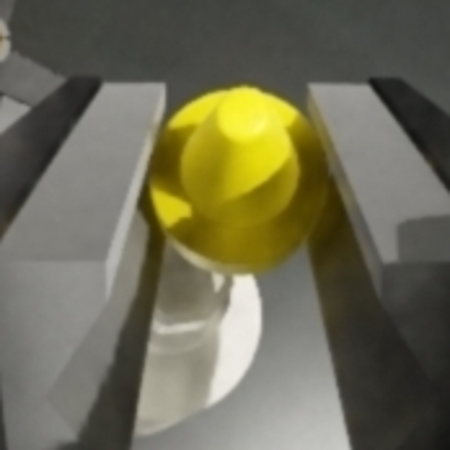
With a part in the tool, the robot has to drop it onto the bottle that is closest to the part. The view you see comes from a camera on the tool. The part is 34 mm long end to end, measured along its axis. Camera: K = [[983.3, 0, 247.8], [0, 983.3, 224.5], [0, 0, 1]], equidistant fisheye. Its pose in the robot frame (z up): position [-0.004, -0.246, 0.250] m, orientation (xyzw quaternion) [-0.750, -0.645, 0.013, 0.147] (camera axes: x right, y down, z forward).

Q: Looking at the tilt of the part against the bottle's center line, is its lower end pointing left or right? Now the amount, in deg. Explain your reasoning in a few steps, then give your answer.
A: Lower end at (237, 195)
30 mm back along its center line: (243, 125)
If it were straight, that would be at (288, 109)
The difference has a component of 44.3 px left
At about 10.68 px/mm, that's 44.3 / 10.68 = 4.1 mm
Its tail end leans asin(4.1 / 30) = 8° that way, so its lower end points right
Answer: right, 8°
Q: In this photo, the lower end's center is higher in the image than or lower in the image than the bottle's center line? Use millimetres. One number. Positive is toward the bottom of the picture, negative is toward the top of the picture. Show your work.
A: Lower end at (237, 195), bottle at (178, 269)
Gap along the axis ≈ 14.1 mm
Pushed straight on, it lands at (220, 223)
Its miss has a component of 47.8 px toward the top of the picture
Scale that way ≈ 7.29 px/mm
Offset = 47.8 / 7.29 = 6.6 mm
Answer: -6.6
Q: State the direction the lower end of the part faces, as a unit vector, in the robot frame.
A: [-0.03, 0.15, -0.99]
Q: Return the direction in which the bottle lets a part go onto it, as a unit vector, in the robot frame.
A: [0.00, 0.00, -1.00]
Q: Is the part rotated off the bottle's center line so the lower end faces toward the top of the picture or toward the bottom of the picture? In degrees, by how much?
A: up, 3°
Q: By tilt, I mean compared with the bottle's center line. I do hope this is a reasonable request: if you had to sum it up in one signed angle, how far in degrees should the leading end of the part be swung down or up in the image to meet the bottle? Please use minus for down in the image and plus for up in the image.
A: -3°
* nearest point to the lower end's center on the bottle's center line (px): (190, 246)
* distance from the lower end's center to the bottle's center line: 8.7 mm
